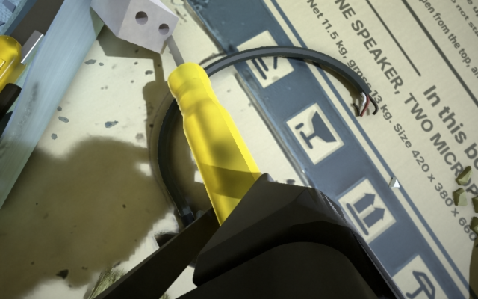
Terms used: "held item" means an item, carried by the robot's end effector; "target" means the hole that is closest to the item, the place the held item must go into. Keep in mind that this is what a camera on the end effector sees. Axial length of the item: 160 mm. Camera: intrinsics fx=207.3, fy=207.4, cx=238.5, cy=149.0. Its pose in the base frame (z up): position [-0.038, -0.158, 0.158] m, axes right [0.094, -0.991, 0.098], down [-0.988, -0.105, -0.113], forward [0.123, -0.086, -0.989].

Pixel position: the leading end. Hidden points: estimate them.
(168, 37)
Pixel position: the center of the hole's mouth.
(163, 29)
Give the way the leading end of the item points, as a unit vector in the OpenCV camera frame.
[-0.41, -0.81, 0.42]
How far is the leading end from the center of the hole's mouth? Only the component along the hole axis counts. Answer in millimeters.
3.1 mm
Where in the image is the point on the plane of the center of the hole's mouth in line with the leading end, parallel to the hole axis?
(166, 35)
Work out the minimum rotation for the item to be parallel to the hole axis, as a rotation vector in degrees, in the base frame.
[6, 0, 14]
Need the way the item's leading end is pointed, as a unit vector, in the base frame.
[0.81, 0.45, -0.37]
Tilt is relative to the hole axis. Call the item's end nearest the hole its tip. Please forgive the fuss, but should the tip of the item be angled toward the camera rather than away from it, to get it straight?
Yes
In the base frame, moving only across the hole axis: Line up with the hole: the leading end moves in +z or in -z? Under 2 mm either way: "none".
+z
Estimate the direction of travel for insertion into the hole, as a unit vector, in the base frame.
[0.67, 0.67, -0.31]
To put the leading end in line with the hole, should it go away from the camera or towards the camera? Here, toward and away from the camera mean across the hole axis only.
Towards
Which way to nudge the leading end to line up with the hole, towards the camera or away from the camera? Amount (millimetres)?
4.7 mm towards
